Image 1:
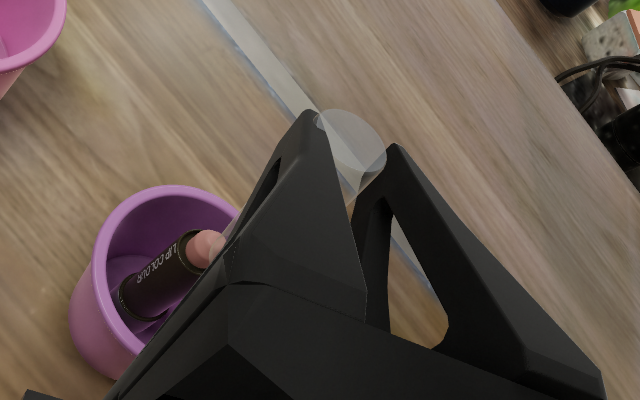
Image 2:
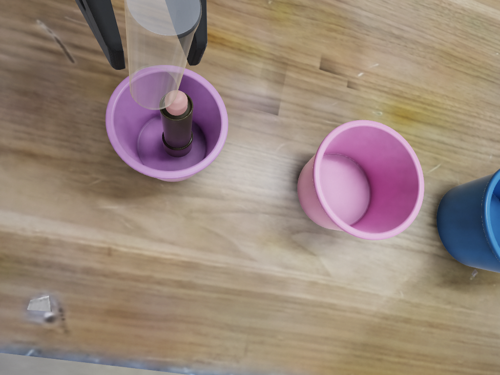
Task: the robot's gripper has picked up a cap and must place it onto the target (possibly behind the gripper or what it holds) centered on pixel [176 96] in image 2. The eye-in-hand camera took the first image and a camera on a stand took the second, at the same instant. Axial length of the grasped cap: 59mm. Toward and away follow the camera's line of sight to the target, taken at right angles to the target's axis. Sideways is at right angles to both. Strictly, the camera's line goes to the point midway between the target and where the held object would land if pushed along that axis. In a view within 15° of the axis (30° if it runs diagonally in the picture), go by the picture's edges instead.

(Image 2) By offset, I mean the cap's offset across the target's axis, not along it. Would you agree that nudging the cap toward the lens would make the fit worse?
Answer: No
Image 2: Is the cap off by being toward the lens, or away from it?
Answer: Away from the lens, 3 mm.
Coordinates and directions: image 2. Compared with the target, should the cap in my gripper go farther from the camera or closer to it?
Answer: It should go closer to the camera.
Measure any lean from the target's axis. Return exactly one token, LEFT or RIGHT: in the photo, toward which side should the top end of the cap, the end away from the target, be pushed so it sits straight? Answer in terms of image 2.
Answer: LEFT
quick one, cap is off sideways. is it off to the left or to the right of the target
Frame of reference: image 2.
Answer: to the left
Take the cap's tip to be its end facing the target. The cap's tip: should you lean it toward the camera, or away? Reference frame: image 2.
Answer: toward
